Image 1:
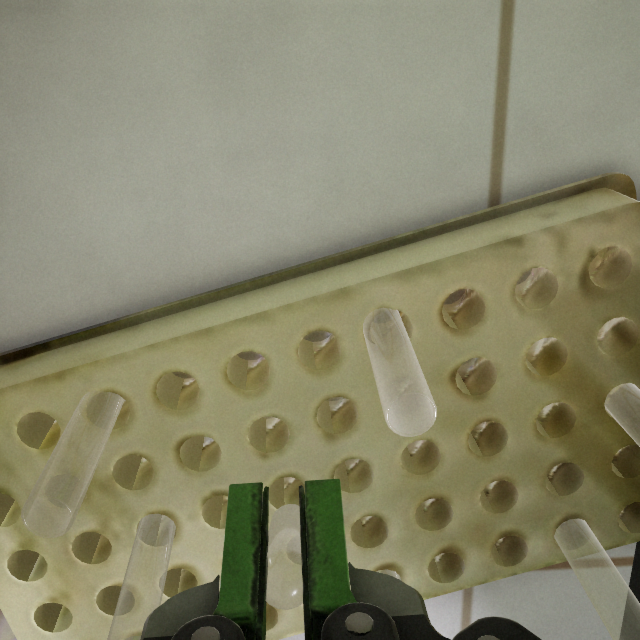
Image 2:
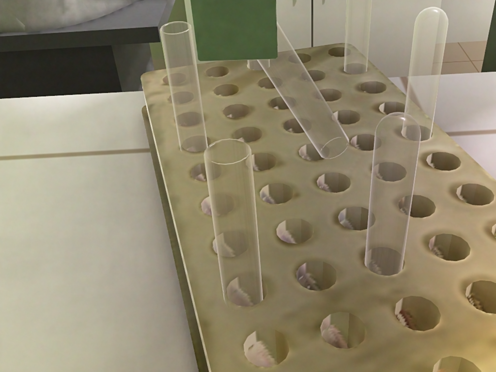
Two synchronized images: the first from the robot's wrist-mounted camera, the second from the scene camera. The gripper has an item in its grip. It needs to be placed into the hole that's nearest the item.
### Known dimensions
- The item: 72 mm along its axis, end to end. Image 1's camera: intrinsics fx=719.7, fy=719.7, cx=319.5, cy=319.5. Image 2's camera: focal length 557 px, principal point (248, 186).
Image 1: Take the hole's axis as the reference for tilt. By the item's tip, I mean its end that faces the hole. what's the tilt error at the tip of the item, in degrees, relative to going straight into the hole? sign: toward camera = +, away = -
-28°
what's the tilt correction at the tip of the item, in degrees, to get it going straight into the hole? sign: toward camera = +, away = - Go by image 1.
+28°
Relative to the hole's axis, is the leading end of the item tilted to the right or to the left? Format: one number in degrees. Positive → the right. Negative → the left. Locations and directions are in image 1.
1
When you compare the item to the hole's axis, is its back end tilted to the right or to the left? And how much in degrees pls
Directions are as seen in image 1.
Left, 1 deg
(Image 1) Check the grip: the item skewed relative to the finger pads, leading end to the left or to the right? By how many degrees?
0 deg
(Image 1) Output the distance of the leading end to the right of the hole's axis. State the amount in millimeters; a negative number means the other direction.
1
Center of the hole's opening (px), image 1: (287, 494)
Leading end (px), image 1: (290, 524)
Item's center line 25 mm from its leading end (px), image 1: (289, 539)
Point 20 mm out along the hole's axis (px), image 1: (289, 535)
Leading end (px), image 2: (334, 147)
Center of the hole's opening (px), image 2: (333, 182)
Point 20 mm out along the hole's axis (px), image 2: (335, 135)
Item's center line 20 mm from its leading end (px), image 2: (307, 105)
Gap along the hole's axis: 15 mm
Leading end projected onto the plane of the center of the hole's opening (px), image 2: (333, 181)
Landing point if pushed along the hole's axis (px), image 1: (289, 494)
